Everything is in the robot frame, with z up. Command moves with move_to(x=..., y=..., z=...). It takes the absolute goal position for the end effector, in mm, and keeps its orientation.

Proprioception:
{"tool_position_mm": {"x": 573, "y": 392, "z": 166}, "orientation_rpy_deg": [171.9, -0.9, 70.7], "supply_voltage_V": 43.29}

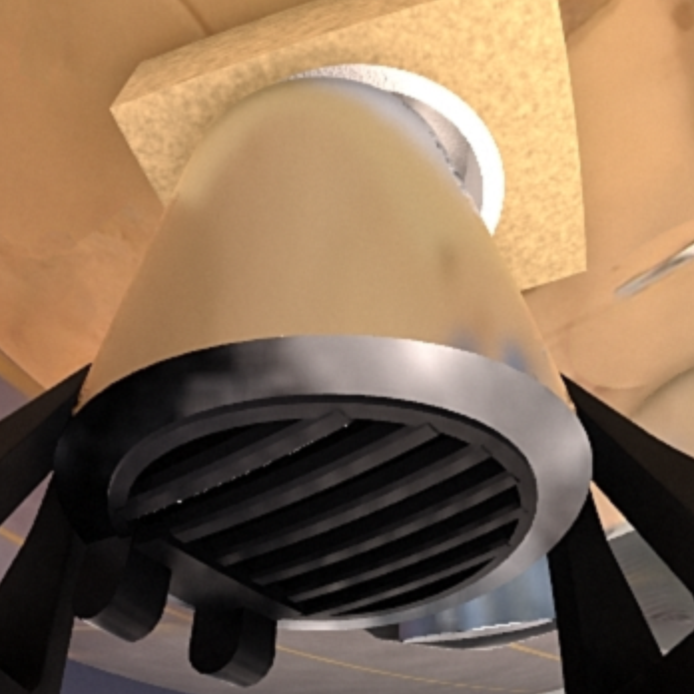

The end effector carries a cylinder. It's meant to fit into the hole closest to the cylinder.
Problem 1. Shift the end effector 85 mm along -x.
move_to(x=488, y=392, z=166)
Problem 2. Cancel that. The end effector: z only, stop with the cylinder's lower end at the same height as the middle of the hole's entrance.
move_to(x=573, y=392, z=159)
